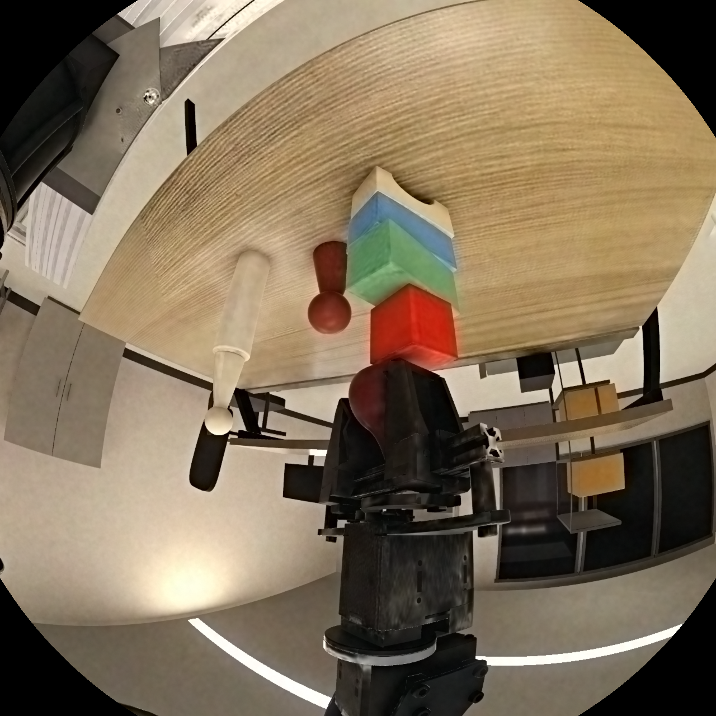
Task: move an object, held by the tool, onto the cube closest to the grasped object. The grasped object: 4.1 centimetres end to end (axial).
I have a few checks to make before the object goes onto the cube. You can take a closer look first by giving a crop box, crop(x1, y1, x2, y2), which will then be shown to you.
crop(270, 300, 490, 520)
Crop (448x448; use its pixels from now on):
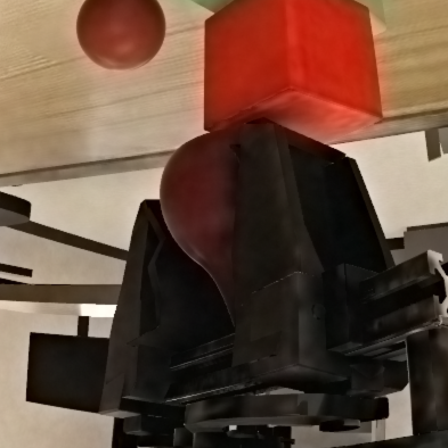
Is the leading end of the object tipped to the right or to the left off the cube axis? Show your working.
Leading end at [228, 159]
10 mm back along its center line: [235, 198]
If it were straight, that would be at [227, 201]
The difference has a component of 7.7 px to the right
At about 4.5 px/mm, that's 7.7 / 4.5 = 1.7 mm
Its rear end leans asin(1.7 / 10) = 10° that way, so its leading end points to the left
Answer: left
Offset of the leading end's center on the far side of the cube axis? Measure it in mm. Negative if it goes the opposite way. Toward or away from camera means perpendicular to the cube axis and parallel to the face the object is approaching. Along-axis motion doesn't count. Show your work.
Leading end at [228, 159], cube at [294, 126]
Gap along the axis ≈ 6.1 mm
Pushed straight on, it lands at [228, 134]
Its miss has a component of 6.7 px further from the camera
Scale that way ≈ 1.58 px/mm
Offset = 6.7 / 1.58 = 4.2 mm
Answer: +4.2
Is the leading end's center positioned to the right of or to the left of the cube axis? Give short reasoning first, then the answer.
Leading end at [228, 159], cube at [294, 126]
Gap along the axis ≈ 6.1 mm
Pushed straight on, it lands at [228, 134]
Its miss has a component of 65.9 px to the left
Scale that way ≈ 4.38 px/mm
Offset = 65.9 / 4.38 = 15.0 mm
Answer: left
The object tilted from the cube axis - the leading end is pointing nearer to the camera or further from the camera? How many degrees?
9 deg further
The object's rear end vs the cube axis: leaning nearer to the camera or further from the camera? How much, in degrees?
9 deg nearer
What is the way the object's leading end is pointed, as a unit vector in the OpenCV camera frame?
[-0.11, -0.84, 0.53]
